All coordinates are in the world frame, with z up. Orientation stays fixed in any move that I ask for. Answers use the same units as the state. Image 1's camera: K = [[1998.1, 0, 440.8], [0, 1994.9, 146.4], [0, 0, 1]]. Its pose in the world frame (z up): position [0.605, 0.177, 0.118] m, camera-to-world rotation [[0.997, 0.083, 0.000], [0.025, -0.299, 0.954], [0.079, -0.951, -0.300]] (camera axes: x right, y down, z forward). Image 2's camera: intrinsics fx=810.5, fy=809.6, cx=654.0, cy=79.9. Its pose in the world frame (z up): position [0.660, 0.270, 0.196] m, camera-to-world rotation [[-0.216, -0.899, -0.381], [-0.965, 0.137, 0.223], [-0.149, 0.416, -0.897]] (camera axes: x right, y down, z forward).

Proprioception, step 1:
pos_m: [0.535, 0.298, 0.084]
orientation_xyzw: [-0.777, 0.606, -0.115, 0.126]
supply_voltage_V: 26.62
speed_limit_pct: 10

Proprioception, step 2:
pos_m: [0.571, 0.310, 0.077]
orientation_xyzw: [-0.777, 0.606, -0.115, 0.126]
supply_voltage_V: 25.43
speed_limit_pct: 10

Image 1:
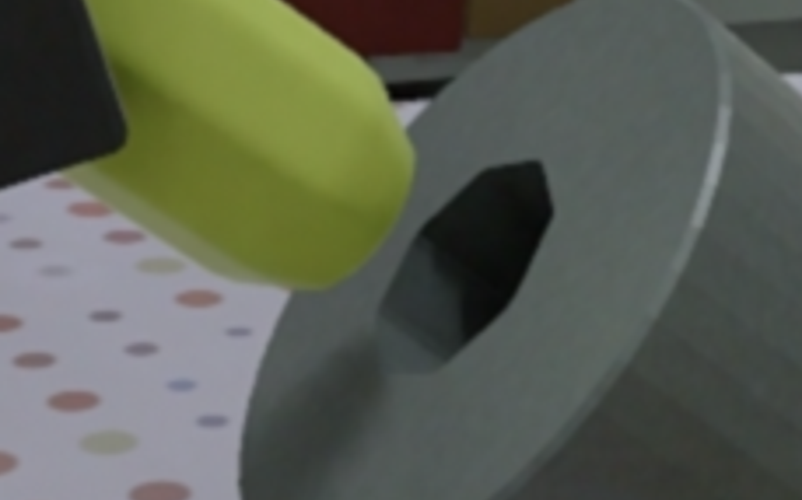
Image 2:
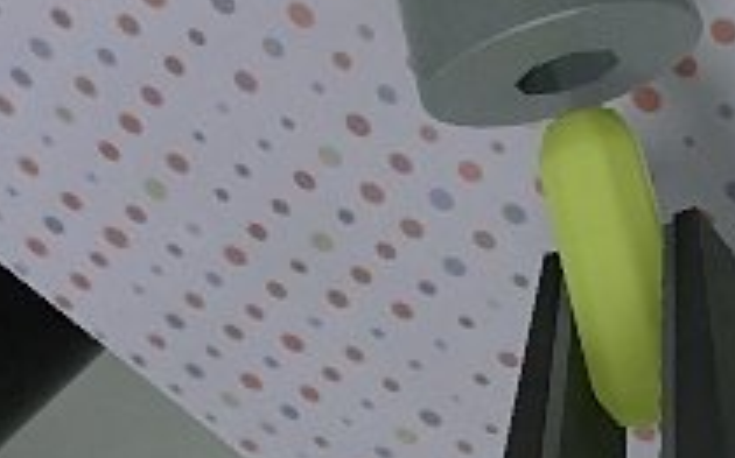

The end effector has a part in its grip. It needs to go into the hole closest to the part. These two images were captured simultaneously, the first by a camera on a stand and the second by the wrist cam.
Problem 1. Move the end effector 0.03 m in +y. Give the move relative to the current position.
[0.000, 0.030, 0.000]
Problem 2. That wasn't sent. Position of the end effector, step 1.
[0.535, 0.298, 0.084]
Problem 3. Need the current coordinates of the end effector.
[0.571, 0.310, 0.077]
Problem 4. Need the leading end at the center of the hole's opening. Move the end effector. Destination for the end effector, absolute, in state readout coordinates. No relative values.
[0.578, 0.311, 0.074]
